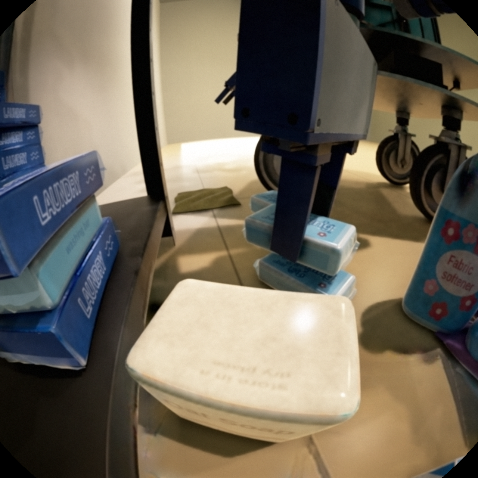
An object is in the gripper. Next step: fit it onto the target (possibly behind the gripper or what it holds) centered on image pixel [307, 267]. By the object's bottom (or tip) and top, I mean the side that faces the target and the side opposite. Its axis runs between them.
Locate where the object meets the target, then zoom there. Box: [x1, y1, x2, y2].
[170, 160, 370, 360]
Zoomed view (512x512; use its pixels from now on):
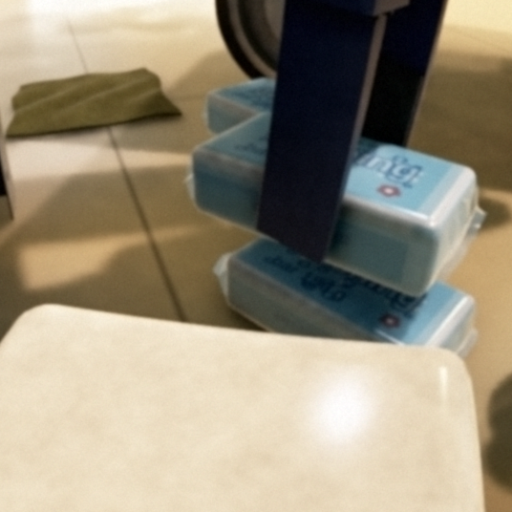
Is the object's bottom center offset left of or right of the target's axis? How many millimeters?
Left, 11.5 mm
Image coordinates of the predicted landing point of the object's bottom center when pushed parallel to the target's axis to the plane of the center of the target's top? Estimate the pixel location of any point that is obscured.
(323, 271)
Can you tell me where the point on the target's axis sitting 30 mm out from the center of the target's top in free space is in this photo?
(360, 211)
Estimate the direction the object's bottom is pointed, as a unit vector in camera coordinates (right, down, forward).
[0.06, 0.87, 0.50]
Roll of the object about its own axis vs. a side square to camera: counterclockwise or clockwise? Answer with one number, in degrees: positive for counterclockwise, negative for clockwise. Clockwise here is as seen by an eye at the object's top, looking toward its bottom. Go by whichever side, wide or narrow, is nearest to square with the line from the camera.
-25
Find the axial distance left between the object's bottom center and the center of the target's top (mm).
22.9 mm
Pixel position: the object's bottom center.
(328, 223)
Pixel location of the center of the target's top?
(350, 275)
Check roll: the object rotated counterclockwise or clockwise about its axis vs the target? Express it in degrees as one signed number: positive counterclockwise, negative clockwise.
7
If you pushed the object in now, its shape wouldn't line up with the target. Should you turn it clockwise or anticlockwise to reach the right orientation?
Turn it clockwise.
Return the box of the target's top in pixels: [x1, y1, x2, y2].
[226, 212, 476, 363]
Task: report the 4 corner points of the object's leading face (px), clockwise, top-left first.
(193, 212), (262, 167), (461, 234), (418, 302)
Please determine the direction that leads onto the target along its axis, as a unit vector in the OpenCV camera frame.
[0.05, 0.87, 0.50]
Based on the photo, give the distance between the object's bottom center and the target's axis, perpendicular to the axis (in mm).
11.5 mm
